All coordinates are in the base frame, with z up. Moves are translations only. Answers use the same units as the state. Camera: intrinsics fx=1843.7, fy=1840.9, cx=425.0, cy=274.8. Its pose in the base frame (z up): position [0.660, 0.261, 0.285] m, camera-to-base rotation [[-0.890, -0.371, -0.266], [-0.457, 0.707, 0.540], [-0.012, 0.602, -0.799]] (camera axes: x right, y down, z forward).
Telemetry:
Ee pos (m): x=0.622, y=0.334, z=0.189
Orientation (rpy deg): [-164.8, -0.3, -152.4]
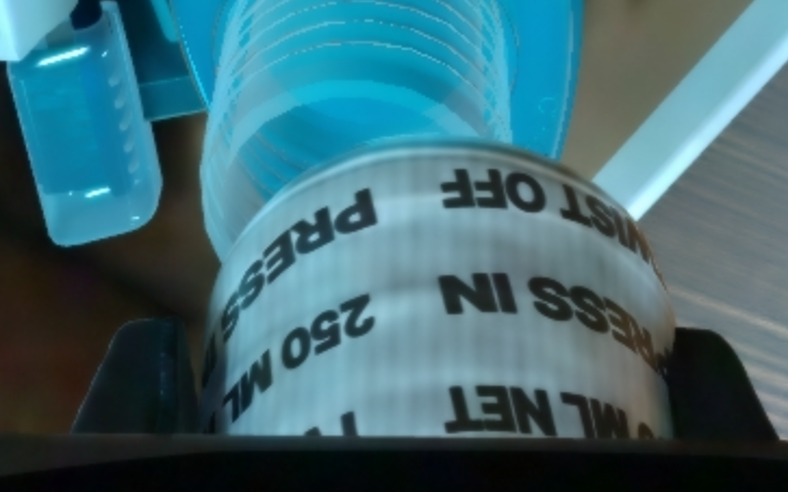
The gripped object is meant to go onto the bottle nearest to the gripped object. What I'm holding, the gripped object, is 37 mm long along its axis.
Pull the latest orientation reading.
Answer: [-164.8, -0.3, -152.4]
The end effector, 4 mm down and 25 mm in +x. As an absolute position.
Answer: x=0.647, y=0.334, z=0.185
